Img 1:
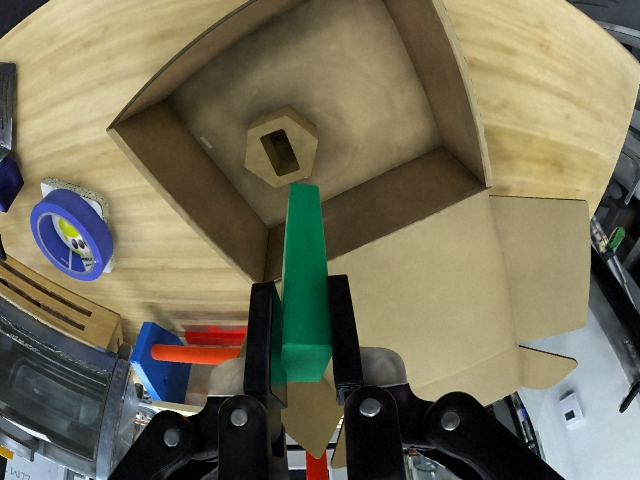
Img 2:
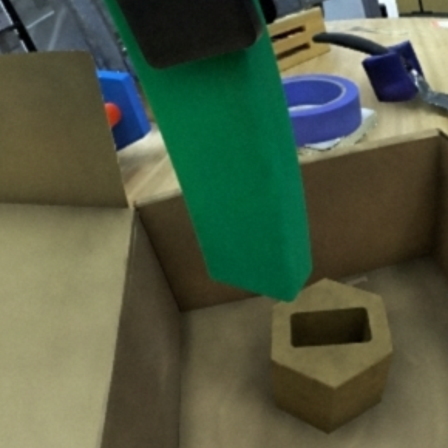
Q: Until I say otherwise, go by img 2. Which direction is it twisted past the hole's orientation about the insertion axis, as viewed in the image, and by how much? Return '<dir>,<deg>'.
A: clockwise,28

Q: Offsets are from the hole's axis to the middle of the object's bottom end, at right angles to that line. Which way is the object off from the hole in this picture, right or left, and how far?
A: Left, 21.6 mm

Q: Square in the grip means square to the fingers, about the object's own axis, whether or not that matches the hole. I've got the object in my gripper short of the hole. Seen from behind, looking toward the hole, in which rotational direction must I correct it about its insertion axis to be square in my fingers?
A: Counter-clockwise

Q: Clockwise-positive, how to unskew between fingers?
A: -15°
